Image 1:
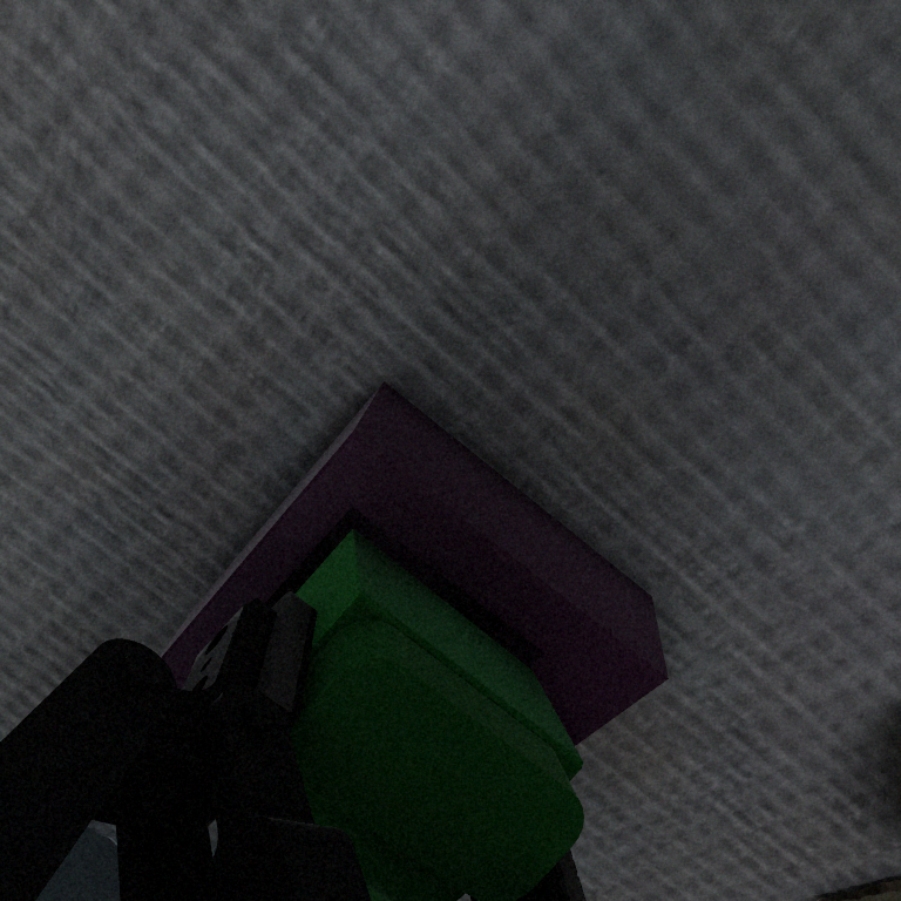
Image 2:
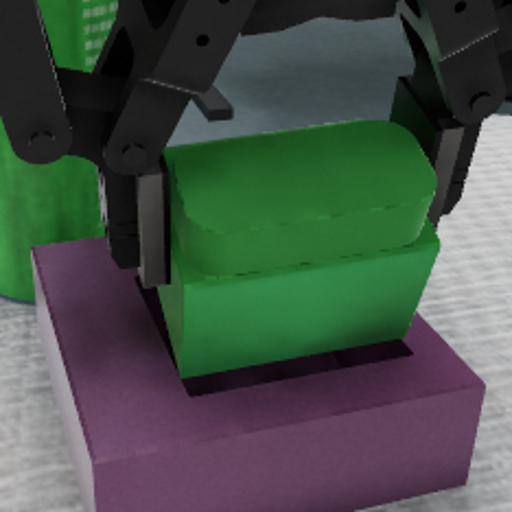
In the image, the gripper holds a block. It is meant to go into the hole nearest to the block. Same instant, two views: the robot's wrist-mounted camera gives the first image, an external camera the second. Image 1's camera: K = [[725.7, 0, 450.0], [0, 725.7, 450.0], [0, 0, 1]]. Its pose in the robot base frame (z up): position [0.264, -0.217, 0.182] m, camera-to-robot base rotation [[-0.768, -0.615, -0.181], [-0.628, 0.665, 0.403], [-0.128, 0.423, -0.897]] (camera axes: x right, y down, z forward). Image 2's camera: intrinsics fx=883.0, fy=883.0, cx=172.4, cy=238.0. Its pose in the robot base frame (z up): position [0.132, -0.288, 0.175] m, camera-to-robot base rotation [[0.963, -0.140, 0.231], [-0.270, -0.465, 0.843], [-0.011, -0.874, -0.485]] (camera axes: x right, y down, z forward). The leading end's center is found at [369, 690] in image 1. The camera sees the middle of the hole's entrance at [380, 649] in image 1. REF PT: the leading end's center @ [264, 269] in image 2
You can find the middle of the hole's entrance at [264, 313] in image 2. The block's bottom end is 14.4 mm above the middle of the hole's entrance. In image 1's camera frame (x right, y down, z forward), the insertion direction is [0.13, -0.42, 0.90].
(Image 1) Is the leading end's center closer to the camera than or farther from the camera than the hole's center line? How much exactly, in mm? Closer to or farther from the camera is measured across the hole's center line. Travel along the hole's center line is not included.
Farther, 0.5 mm
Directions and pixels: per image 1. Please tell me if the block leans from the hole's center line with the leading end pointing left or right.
Left
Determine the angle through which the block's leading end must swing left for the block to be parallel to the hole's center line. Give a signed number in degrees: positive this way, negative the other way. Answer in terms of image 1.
-12
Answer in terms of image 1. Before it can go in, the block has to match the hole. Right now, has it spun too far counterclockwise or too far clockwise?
clockwise
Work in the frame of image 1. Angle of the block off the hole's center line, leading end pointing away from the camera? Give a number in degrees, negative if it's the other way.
18
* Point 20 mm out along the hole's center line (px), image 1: [362, 705]
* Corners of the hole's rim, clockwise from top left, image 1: [352, 506], [545, 653], [404, 767], [226, 645]
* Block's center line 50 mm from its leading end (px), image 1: [384, 834]
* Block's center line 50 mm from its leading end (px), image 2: [284, 139]
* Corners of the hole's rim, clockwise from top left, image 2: [133, 276], [321, 247], [415, 355], [189, 397]
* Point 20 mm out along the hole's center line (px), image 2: [267, 252]
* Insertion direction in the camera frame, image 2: [0.01, 0.87, 0.49]
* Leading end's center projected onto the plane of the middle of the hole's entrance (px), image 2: [262, 312]
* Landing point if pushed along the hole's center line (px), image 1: [381, 651]
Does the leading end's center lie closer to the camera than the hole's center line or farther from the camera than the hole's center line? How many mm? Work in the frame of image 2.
Farther, 0.1 mm
